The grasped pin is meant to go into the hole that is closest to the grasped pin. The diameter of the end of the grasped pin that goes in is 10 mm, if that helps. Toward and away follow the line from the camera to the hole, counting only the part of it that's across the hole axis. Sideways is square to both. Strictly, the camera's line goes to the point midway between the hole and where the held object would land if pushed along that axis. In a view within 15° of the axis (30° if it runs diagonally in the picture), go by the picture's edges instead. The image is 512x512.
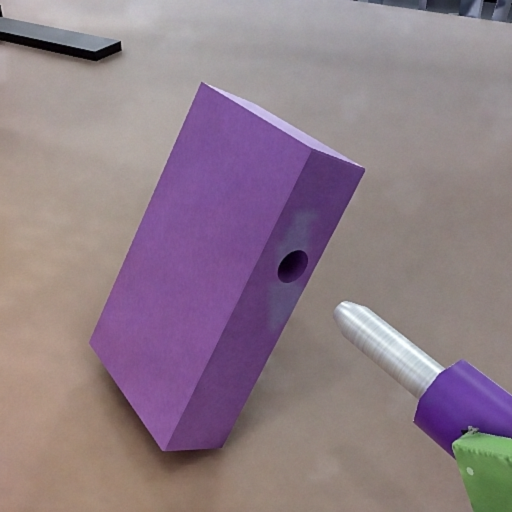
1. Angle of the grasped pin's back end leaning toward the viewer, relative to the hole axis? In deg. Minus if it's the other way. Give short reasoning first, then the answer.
If it were straight, the grasped pin would be seen about 55° from end-on
It's seen about 59° from end-on
Its back end leans 59 - 55 = 4° away from the viewer, so its leading end points toward the viewer
So: -4
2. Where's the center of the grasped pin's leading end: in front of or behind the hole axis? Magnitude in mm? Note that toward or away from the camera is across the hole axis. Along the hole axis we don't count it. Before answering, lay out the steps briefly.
Leading end at (340, 309), hole at (292, 266)
Gap along the axis ≈ 21.4 mm
Pushed straight in, it lands at (294, 271)
Its miss has a component of 4.2 px away from the viewer
Scale that way ≈ 2.2 px/mm
Offset = 4.2 / 2.2 = 1.9 mm
So: 1.9 mm behind
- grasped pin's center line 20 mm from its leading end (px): (393, 353)
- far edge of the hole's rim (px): (302, 274)
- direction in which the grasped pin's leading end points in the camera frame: [-0.60, -0.50, 0.63]
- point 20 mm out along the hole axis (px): (336, 302)
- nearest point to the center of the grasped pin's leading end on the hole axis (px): (339, 305)
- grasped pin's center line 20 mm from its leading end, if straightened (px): (390, 351)
